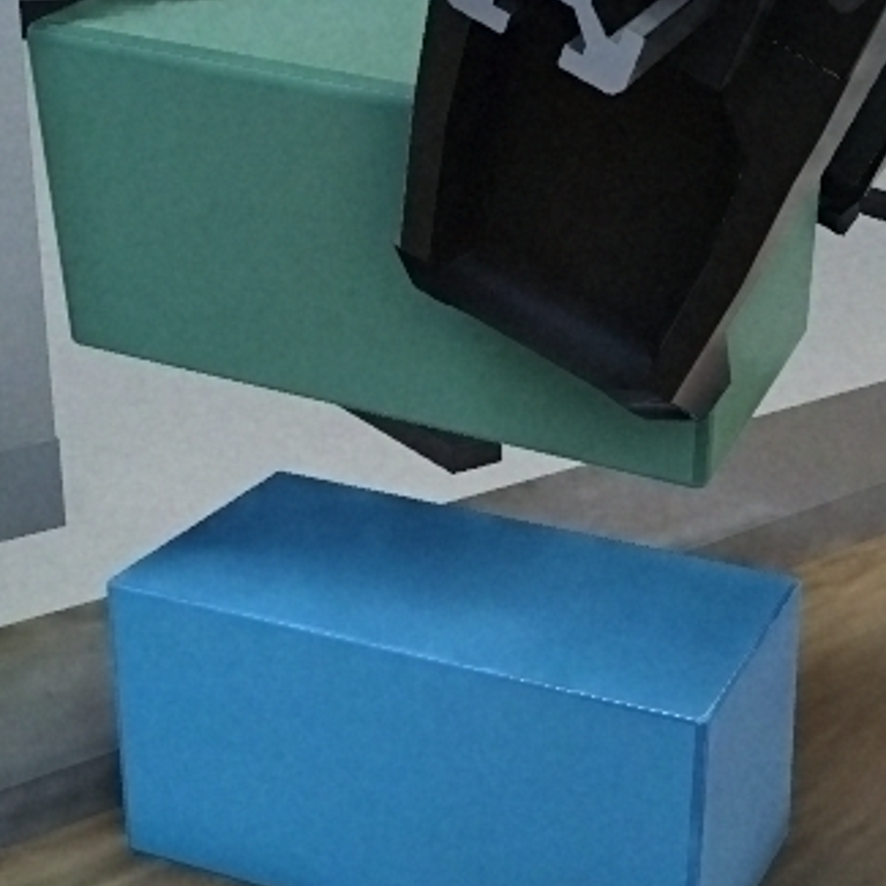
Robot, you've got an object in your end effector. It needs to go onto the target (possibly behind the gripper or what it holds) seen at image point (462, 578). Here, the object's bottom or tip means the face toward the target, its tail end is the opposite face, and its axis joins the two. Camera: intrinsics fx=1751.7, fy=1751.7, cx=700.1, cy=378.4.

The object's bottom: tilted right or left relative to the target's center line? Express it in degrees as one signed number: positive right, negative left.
1
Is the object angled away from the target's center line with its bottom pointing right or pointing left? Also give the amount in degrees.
right, 1°
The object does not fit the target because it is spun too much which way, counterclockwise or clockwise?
counterclockwise
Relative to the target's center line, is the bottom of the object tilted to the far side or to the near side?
far side
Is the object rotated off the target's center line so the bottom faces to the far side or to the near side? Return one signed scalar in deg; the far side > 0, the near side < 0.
10
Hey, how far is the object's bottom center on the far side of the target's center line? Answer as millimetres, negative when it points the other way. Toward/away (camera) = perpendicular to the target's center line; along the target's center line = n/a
2.6
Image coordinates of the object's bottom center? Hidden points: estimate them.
[448, 338]
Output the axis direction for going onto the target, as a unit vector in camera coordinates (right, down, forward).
[-0.05, 0.94, 0.34]
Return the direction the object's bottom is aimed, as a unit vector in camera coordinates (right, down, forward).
[-0.05, 0.86, 0.50]
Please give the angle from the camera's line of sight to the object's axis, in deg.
61°
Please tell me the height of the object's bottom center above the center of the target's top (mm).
23.3 mm
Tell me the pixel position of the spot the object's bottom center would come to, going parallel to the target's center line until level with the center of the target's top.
[448, 566]
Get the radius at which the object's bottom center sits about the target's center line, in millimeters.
2.9 mm
